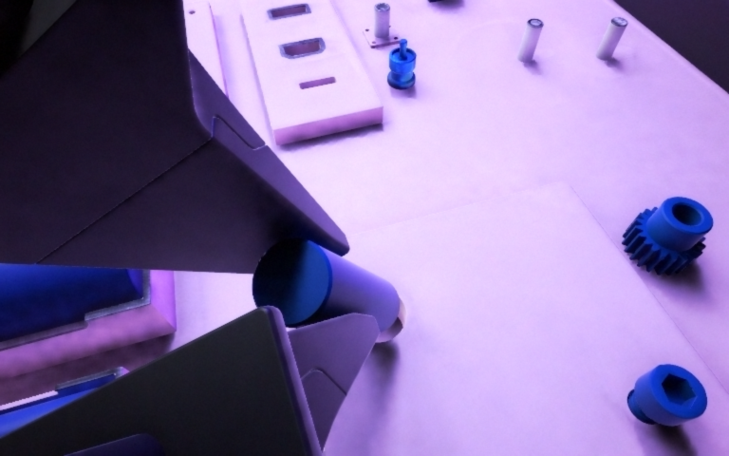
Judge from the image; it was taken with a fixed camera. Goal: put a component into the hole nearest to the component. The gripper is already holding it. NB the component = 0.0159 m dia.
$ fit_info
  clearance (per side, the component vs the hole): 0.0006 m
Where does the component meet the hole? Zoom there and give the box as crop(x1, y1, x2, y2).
crop(190, 100, 540, 450)
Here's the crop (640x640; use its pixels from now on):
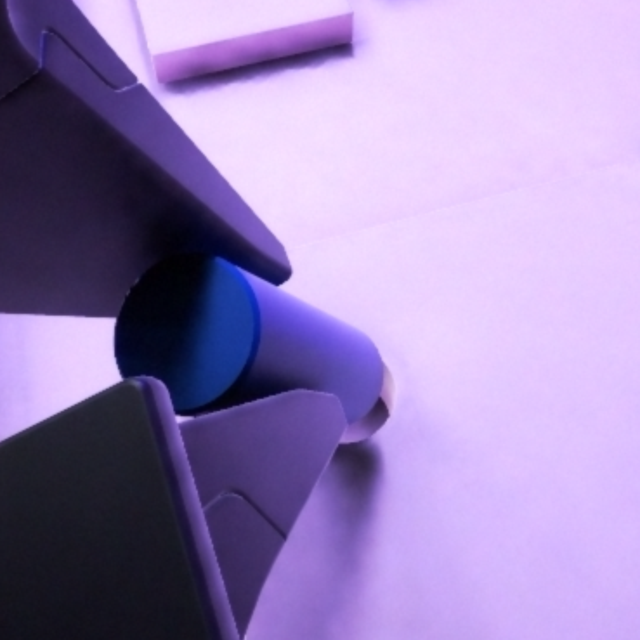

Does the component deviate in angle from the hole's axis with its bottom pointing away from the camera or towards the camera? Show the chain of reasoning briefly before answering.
Bottom at [333, 374]
30 mm back along its center line: [259, 353]
If it were straight, that would be at [333, 267]
The difference has a component of 72.9 px towards the camera
At about 7.22 px/mm, that's 72.9 / 7.22 = 10.1 mm
Its top leans asin(10.1 / 30) = 20° that way, so its bottom points away from the camera
So: Away

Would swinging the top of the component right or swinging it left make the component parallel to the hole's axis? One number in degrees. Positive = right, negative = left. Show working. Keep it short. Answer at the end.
Bottom at [333, 374]
30 mm back along its center line: [259, 353]
If it were straight, that would be at [333, 267]
The difference has a component of 72.0 px left
At about 8.28 px/mm, that's 72.0 / 8.28 = 8.7 mm
Its top leans asin(8.7 / 30) = 17° that way, so its bottom points right
So: +17

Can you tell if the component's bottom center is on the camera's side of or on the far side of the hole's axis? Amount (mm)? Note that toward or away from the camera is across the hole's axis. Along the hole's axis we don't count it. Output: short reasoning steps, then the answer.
Bottom at [333, 374], hole at [342, 391]
Gap along the axis ≈ 8.8 mm
Pushed straight in, it lands at [334, 398]
Its miss has a component of 7.2 px towards the camera
Scale that way ≈ 5.73 px/mm
Offset = 7.2 / 5.73 = 1.3 mm
So: Camera's side, 1.3 mm

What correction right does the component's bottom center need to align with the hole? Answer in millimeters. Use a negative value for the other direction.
+1.4
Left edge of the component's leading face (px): [285, 375]
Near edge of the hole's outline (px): [342, 442]
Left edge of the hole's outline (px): [289, 390]
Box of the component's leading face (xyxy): [285, 323, 384, 427]
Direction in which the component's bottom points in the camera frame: [0.31, 0.25, 0.92]
